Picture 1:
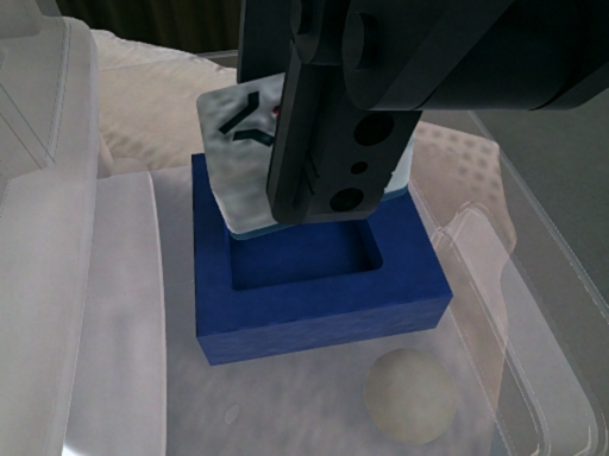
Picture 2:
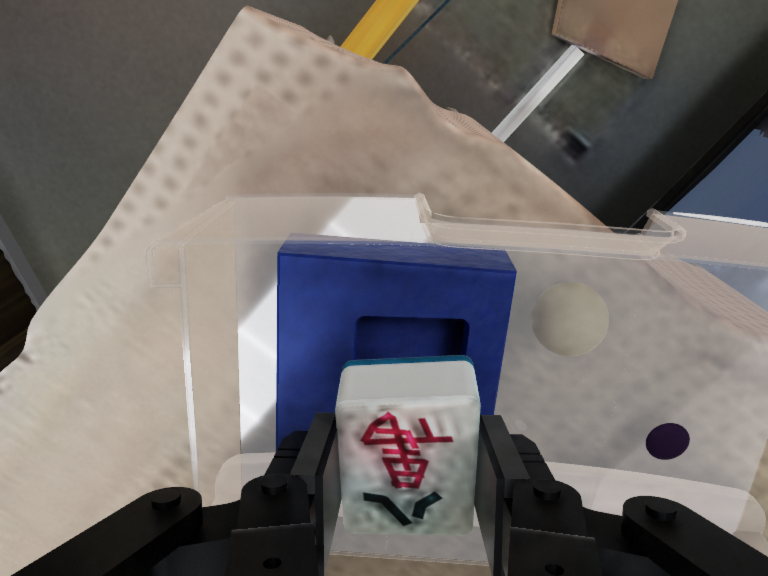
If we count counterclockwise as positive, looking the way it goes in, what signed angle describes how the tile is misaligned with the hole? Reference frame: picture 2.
5°
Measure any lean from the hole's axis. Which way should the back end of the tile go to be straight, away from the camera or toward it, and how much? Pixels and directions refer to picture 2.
Toward the camera, 6 degrees.
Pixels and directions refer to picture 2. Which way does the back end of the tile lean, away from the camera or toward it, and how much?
Away from the camera, 6 degrees.
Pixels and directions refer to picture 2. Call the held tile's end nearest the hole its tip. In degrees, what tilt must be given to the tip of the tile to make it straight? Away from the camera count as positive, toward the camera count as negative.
+6°
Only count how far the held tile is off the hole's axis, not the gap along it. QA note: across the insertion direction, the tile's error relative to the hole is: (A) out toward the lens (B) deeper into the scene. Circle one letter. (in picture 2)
A
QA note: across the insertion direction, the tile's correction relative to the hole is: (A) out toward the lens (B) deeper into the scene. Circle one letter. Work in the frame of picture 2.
B
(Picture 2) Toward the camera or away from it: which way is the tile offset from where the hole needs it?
Toward
